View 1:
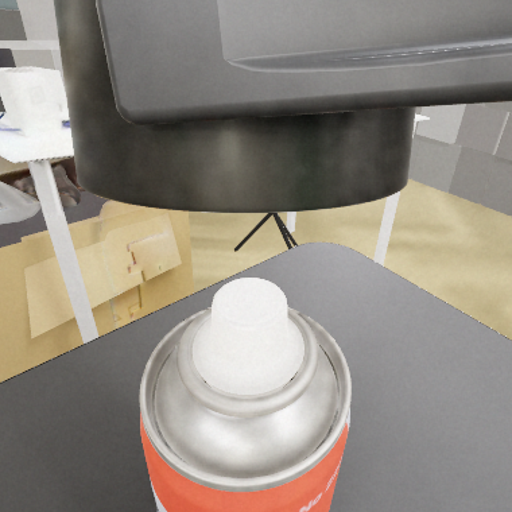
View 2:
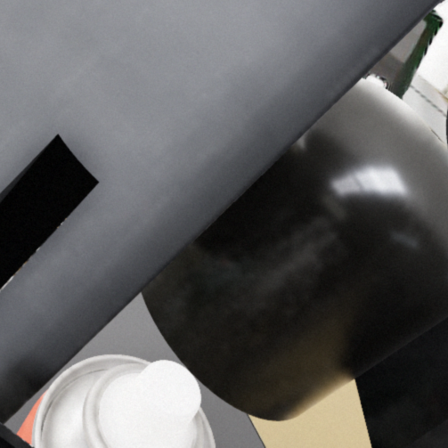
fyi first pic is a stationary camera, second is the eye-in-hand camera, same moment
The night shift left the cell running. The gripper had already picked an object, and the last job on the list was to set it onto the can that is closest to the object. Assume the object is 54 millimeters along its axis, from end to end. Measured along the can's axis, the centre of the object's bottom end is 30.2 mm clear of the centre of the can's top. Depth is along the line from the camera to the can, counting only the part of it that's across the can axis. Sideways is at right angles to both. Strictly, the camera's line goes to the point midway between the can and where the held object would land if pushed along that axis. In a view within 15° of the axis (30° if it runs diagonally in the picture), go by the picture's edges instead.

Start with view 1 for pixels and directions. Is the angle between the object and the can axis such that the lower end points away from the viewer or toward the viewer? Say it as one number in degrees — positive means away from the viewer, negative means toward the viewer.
-12.1
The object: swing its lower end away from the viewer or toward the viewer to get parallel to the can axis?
Away
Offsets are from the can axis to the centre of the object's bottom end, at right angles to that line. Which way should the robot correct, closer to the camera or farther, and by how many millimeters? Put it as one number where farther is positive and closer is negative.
+1 mm
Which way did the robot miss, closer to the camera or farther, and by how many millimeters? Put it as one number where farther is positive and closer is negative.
-1 mm
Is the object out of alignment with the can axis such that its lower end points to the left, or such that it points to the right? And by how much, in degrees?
1.3° right
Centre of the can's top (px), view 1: (250, 299)
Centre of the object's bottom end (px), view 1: (249, 170)
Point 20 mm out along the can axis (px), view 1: (252, 218)
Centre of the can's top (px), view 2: (172, 387)
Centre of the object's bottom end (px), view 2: (231, 302)
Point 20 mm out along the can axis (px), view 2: (213, 336)
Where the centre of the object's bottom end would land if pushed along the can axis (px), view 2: (168, 382)
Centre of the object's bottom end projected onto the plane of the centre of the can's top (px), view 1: (246, 303)
